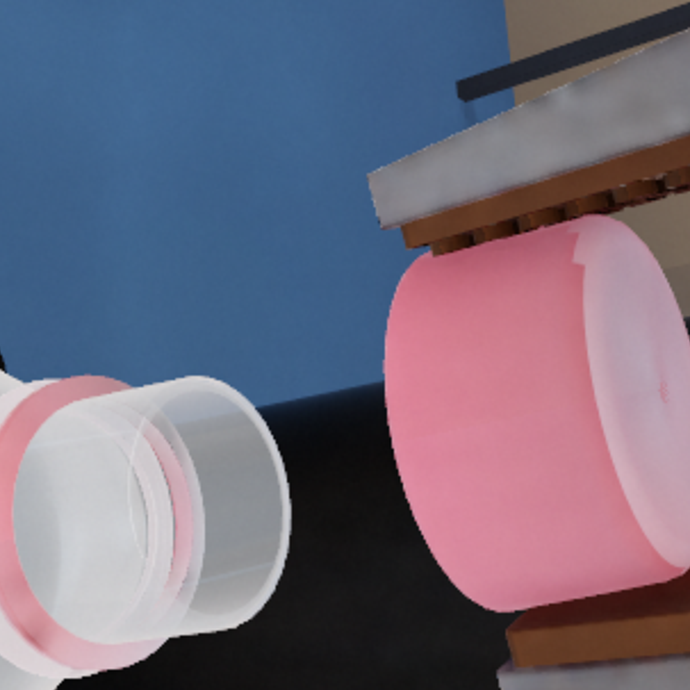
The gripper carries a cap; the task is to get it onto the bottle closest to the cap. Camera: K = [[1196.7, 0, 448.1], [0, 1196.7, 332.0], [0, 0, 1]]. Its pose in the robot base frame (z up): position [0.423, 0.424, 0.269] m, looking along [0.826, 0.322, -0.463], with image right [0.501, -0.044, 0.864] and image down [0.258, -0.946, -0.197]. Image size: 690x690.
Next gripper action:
Swing the cap's back end 2° toward the viewer, pivoting on its leading end. Shift the cap 2.5 mm toward the bottom of the picture and 3.7 mm away from the viewer. Then slide it straight on.
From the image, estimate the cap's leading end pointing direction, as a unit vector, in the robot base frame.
[-0.03, -0.03, -1.00]
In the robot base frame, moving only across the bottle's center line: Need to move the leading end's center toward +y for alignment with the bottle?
no
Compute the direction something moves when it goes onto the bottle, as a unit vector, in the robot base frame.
[0.00, 0.00, -1.00]
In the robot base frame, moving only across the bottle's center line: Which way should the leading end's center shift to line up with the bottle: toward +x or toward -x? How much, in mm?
+x, 4.2 mm
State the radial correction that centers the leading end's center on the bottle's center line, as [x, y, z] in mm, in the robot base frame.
[4.2, -1.4, 0.0]
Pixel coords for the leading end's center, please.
[475, 427]
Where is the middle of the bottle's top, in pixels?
[213, 500]
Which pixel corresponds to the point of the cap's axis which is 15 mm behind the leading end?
[638, 393]
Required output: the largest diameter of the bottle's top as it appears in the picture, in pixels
257 px
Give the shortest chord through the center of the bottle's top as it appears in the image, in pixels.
168 px
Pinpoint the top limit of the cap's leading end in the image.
[440, 251]
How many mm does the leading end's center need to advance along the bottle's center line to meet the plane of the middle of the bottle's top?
33.2 mm
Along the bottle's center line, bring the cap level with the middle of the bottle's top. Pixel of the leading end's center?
[185, 480]
